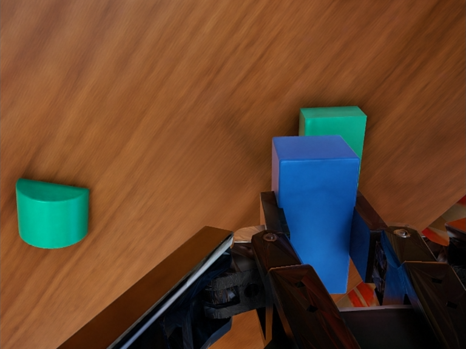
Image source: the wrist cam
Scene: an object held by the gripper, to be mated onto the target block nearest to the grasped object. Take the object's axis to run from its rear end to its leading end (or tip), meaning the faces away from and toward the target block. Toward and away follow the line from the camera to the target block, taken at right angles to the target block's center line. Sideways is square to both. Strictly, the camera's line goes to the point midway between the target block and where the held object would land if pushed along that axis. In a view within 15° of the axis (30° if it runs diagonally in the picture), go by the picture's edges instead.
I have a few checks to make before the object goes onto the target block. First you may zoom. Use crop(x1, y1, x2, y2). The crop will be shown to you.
crop(210, 40, 430, 260)
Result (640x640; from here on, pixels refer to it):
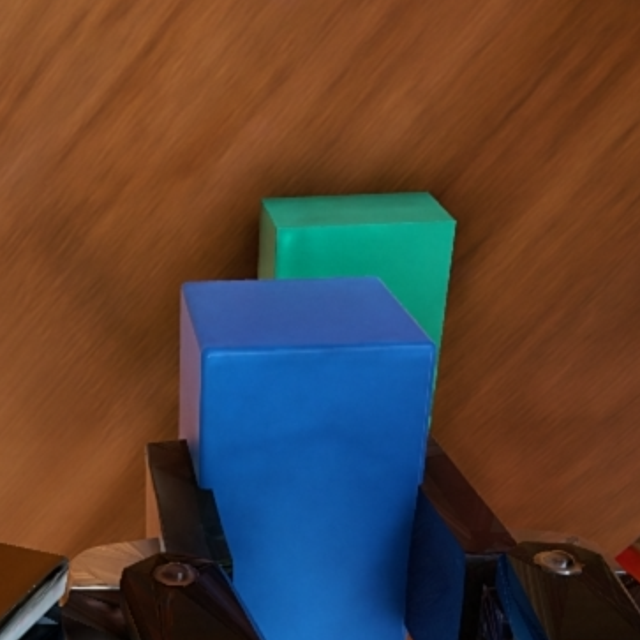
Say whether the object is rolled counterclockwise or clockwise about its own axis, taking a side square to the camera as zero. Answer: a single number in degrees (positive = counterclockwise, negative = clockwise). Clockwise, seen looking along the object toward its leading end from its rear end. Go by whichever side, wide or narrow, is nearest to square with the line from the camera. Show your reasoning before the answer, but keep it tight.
Across its leading end, its midline runs from (177, 464) to (364, 460)
Square to the camera, that would run from (183, 495) to (360, 428)
So it's rolled about 22° clockwise
Answer: -22
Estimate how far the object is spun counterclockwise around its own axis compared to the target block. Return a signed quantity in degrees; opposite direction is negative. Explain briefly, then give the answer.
Across its leading end, its midline runs from (177, 464) to (364, 460)
Matched to the target block, that would run from (177, 465) to (364, 458)
So it's rolled about 1° clockwise
Answer: -1
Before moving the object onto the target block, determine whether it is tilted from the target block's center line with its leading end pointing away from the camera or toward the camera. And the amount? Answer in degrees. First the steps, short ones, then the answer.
If it were straight, the object would be seen about 33° from end-on
It's seen about 27° from end-on
Its rear end leans 33 - 27 = 6° toward the camera, so its leading end points away from the camera
Answer: 6 degrees away
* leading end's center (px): (271, 462)
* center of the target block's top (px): (351, 395)
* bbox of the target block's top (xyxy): [259, 219, 457, 547]
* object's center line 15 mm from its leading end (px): (289, 507)
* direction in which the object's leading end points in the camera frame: [-0.01, -0.38, 0.93]
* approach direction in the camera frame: [-0.02, -0.47, 0.88]
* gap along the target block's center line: 17.8 mm
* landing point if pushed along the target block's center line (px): (252, 407)
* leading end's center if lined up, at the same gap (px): (378, 450)
